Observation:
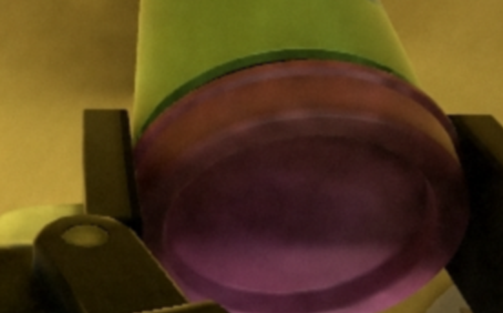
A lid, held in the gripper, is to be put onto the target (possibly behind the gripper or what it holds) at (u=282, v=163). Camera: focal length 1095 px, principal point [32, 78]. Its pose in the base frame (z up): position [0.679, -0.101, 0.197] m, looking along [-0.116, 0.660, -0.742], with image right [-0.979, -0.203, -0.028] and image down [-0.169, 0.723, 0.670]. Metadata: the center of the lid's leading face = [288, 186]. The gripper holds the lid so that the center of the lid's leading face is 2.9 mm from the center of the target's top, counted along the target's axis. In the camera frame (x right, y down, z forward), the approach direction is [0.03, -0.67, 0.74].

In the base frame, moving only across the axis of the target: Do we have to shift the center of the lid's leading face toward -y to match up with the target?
Yes
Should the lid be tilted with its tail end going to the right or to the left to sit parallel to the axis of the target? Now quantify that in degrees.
Left, 1°
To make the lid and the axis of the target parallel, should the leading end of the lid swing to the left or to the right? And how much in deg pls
Right, 1°
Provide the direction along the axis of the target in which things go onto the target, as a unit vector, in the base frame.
[0.00, 0.00, -1.00]
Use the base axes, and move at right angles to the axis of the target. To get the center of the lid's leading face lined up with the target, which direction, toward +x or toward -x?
+x
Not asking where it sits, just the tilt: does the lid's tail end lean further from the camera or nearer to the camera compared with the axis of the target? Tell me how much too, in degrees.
Nearer, 1°
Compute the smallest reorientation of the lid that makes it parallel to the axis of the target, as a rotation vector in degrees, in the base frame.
[-1, 0, 0]
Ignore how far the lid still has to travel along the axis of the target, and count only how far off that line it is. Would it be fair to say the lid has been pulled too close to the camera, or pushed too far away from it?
pushed
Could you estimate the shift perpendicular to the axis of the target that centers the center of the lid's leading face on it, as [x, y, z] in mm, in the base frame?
[1.0, -1.6, 0.0]
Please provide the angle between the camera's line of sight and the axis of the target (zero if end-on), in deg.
47°
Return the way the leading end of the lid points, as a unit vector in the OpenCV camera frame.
[0.02, -0.65, 0.76]
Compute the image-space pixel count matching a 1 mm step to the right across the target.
6.9
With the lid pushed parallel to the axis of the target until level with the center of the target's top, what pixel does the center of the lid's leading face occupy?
[285, 171]
